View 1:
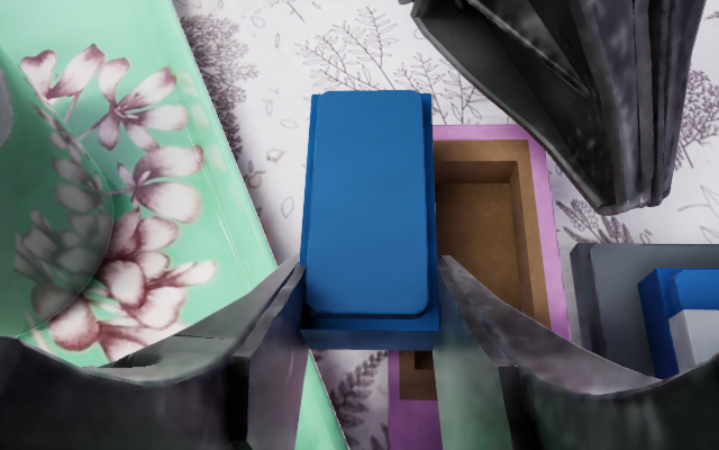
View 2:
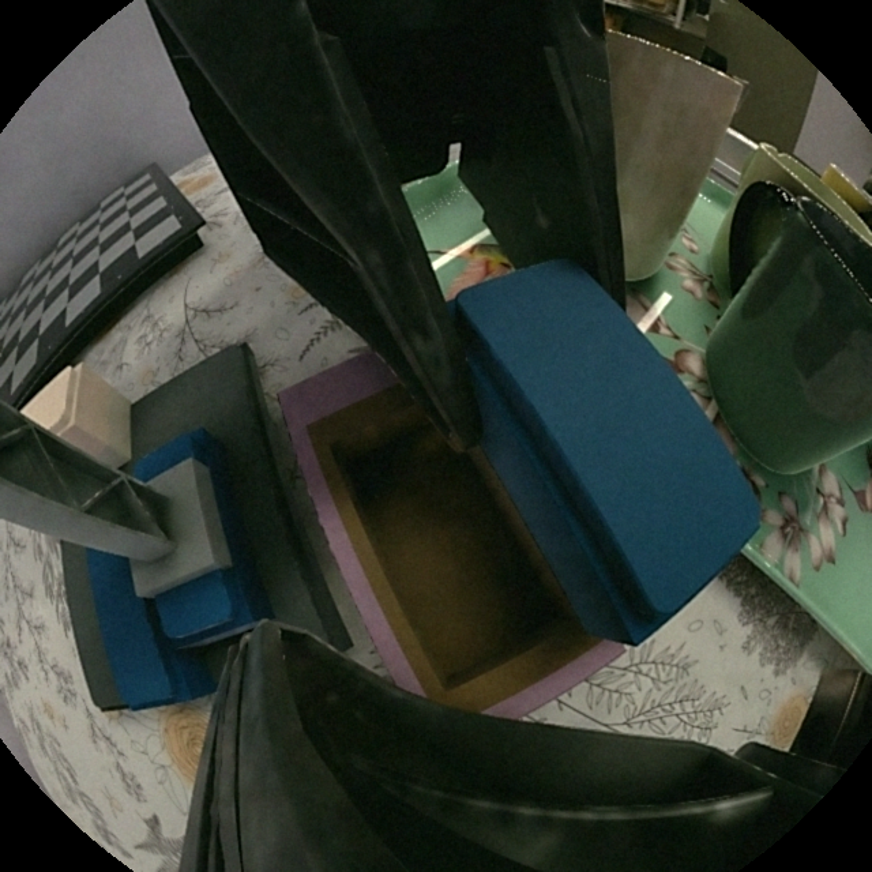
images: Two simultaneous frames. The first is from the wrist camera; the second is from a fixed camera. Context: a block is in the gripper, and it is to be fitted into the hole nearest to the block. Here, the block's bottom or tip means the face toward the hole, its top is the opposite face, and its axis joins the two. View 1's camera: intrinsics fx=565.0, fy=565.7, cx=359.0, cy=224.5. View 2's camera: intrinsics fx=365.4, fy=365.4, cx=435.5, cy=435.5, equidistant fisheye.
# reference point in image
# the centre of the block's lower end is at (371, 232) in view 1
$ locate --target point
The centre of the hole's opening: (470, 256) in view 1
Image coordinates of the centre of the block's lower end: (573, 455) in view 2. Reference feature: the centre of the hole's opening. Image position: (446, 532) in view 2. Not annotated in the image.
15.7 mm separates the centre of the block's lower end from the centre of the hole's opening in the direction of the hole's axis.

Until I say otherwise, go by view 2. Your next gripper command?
Shift the block 26 mm left and 12 mm toward the bottom of the picture. Then push it straight in.

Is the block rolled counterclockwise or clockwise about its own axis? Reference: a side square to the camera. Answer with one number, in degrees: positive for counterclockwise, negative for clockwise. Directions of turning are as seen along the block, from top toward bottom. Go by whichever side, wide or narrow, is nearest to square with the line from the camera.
-17
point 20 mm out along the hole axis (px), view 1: (479, 228)
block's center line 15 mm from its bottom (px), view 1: (369, 208)
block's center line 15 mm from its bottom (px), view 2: (599, 424)
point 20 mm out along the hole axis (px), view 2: (447, 516)
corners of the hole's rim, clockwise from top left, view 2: (328, 444), (446, 390), (578, 619), (445, 692)
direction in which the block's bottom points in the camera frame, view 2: [0.03, 0.40, 0.92]
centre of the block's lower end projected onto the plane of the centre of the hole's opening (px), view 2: (552, 478)
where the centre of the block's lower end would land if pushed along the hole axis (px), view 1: (372, 254)
